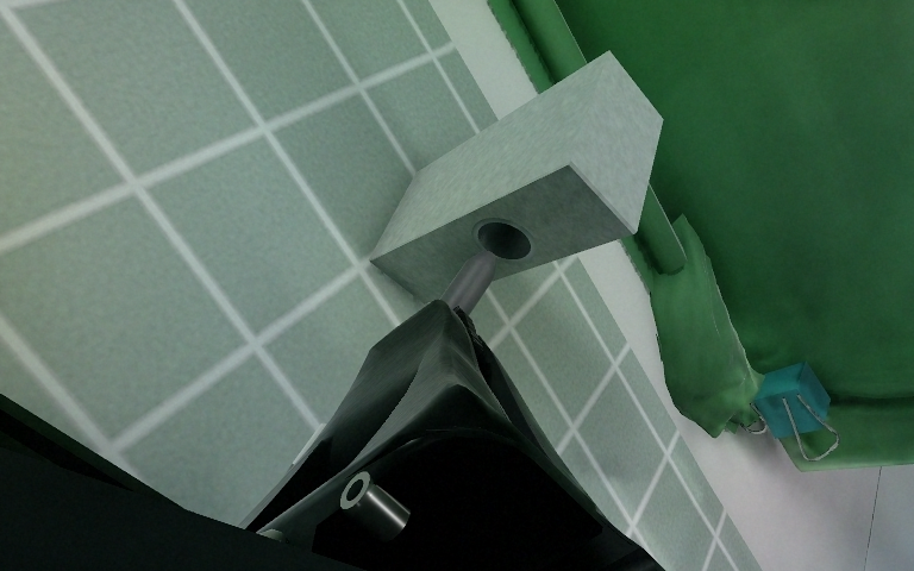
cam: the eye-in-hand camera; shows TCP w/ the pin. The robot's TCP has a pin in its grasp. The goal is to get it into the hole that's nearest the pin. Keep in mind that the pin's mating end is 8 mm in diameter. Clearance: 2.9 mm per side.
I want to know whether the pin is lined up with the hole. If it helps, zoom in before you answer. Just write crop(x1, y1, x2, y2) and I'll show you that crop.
crop(440, 190, 570, 320)
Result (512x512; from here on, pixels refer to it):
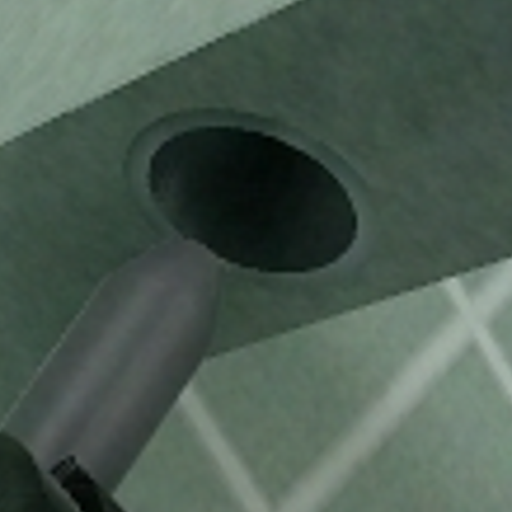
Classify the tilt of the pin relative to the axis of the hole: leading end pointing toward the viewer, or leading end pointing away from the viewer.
Toward
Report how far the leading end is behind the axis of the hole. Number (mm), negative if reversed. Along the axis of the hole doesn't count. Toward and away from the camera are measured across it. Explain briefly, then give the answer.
Leading end at (197, 255), hole at (251, 202)
Gap along the axis ≈ 4.2 mm
Pushed straight in, it lands at (217, 206)
Its miss has a component of 15.7 px away from the viewer
Scale that way ≈ 9.49 px/mm
Offset = 15.7 / 9.49 = 1.7 mm
=> +1.7
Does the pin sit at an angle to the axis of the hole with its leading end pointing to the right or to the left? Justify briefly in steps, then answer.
Leading end at (197, 255)
10 mm back along its center line: (114, 376)
If it were straight, that would be at (146, 381)
The difference has a component of 32.2 px to the left
At about 16.44 px/mm, that's 32.2 / 16.44 = 2.0 mm
Its tail end leans asin(2.0 / 10) = 12° that way, so its leading end points to the right
=> Right
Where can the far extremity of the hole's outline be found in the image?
(227, 261)
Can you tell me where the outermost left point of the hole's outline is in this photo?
(149, 162)
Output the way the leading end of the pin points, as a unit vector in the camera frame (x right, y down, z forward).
[0.53, -0.76, 0.38]
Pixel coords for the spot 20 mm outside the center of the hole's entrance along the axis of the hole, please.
(150, 457)
